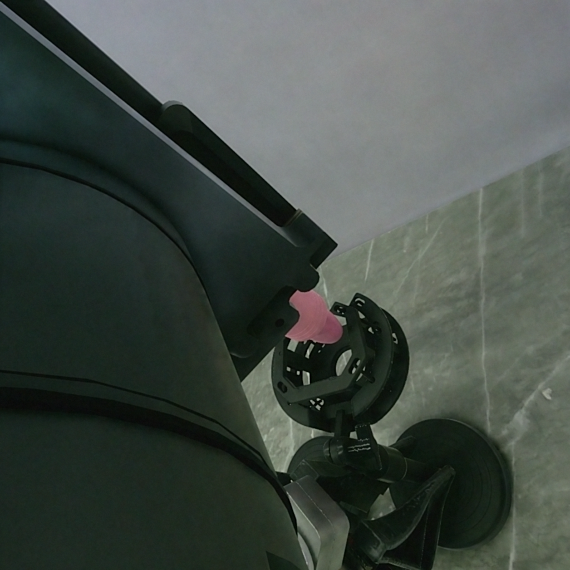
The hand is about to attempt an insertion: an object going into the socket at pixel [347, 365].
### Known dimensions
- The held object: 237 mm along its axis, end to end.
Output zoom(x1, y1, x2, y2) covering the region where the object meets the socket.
zoom(250, 210, 470, 430)
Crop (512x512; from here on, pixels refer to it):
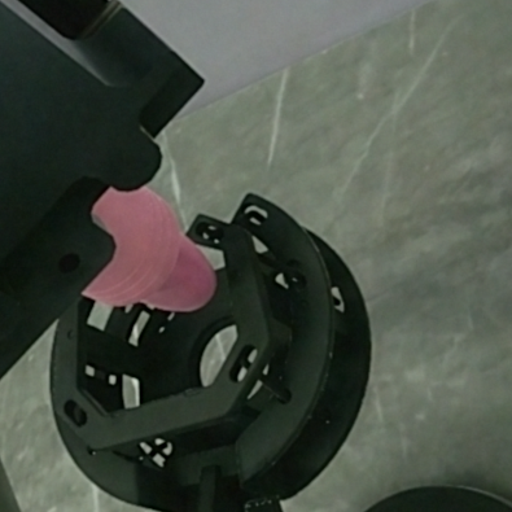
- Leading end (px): [192, 284]
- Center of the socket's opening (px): [226, 361]
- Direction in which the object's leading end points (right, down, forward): [0.57, 0.36, 0.74]
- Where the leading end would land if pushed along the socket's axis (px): [275, 335]
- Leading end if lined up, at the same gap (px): [140, 315]
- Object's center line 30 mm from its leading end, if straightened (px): [131, 247]
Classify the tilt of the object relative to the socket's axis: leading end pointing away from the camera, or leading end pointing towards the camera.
Away
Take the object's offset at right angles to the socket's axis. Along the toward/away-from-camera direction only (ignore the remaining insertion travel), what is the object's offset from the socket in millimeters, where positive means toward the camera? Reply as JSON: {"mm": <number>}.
{"mm": 11.8}
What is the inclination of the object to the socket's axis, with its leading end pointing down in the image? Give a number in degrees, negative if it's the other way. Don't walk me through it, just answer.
-1
